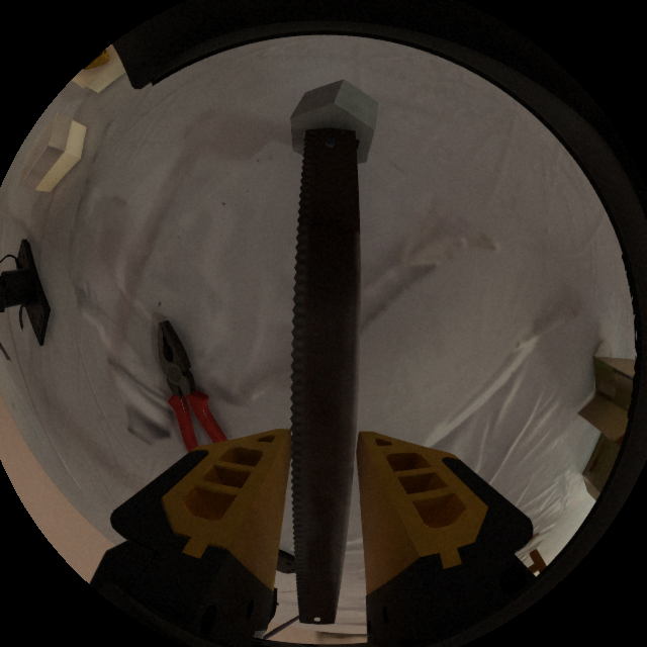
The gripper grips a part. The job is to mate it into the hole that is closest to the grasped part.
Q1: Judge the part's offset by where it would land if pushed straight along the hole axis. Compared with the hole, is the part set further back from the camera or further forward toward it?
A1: Further forward

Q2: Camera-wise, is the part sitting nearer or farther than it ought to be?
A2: nearer

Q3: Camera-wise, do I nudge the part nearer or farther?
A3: farther

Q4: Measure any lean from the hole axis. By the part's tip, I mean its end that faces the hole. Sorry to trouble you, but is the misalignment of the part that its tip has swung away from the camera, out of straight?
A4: No

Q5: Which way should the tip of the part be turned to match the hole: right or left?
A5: Right
